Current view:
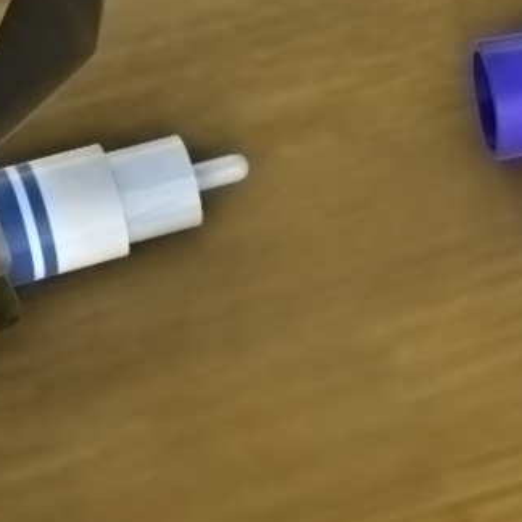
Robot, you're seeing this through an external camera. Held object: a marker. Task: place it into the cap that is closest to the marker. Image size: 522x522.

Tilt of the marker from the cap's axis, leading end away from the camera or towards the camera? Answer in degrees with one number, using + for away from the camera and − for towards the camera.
+6

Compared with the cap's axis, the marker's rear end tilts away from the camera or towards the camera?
Towards

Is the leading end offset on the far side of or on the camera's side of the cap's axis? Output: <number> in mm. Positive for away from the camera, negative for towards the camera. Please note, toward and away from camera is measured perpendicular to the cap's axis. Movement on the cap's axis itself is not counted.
+1.4

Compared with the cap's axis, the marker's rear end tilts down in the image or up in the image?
Down

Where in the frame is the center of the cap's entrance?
(485, 100)

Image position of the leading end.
(248, 164)

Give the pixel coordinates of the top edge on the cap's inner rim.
(476, 49)

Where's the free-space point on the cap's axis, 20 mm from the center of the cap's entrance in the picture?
(327, 128)

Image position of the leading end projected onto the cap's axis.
(245, 143)

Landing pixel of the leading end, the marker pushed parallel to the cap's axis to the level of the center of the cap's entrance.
(487, 121)

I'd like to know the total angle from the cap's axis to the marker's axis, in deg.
8°
